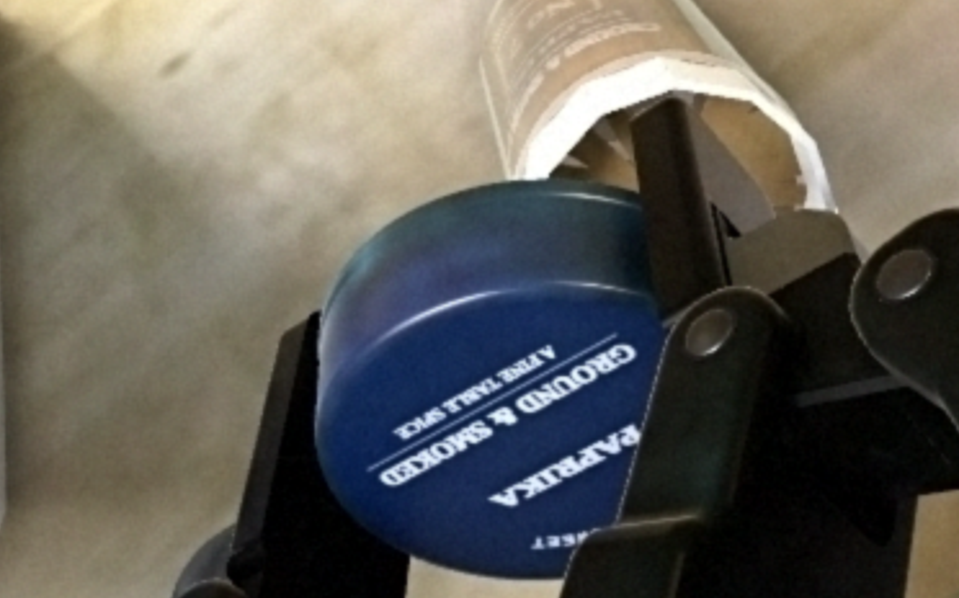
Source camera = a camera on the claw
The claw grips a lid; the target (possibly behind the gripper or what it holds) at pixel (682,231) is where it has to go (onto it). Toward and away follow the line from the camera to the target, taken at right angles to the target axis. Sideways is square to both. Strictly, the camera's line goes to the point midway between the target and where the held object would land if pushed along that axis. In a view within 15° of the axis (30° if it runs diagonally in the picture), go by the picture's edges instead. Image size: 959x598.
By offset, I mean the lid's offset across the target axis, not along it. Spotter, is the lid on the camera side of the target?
Yes

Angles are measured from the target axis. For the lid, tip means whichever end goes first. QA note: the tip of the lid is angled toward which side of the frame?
Right

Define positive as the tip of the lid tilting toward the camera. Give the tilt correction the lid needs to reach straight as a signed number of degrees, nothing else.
-21

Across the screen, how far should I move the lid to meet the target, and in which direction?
23 mm to the right
